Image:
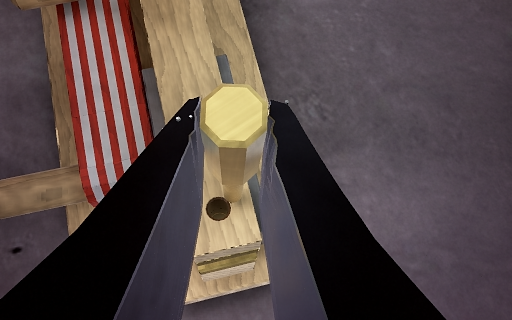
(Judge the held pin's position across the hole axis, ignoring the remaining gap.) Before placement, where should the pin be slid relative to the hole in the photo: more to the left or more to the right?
It should be slid more to the left.

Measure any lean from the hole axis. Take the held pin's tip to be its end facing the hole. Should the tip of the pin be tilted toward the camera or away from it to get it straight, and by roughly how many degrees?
Toward the camera, 6°

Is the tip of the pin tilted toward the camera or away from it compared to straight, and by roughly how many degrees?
Away from the camera, 6°

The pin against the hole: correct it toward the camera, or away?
toward the camera

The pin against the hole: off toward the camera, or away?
away

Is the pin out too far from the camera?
Yes
